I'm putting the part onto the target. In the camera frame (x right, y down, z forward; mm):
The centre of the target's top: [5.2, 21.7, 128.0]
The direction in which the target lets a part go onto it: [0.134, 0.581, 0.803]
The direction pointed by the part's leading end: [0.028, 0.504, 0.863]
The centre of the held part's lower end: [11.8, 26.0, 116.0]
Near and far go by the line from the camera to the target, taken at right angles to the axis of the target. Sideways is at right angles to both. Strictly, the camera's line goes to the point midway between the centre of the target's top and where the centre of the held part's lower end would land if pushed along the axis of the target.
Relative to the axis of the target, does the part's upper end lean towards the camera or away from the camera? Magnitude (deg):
towards, 6.4°

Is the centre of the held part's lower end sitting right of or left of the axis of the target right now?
right

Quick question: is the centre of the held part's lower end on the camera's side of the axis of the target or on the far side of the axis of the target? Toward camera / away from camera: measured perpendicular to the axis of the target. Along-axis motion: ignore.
camera's side

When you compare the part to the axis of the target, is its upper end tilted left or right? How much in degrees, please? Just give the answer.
right, 5.3°
